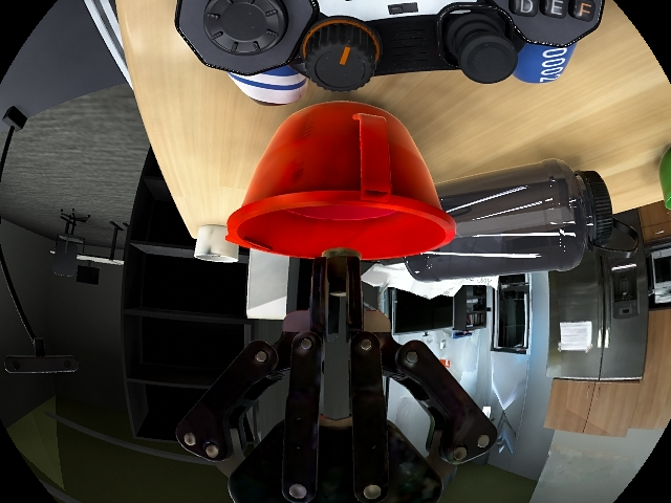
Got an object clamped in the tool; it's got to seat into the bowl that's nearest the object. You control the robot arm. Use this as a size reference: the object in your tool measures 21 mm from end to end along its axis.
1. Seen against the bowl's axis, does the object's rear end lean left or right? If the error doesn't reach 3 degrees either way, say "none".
none

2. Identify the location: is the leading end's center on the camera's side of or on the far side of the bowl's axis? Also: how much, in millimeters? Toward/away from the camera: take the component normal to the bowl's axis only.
Unclear from this view: probably between 37.0 mm to the camera's side and 24.0 mm to the camera's side. A closer look or another angle would help.

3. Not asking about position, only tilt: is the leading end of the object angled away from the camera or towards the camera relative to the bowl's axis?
Away

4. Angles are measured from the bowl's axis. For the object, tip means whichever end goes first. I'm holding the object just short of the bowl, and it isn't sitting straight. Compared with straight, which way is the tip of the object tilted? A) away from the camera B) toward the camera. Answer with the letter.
A
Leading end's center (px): (341, 255)
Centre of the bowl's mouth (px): (341, 242)
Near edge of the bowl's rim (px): (341, 205)
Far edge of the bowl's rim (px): (341, 259)
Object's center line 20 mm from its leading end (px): (340, 292)
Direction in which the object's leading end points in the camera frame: [0.03, -0.93, 0.37]
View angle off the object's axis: 69 degrees
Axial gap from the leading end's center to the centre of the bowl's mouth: 13.8 mm
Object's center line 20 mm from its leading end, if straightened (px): (340, 293)
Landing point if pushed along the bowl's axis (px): (341, 230)
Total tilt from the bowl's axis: 11 degrees
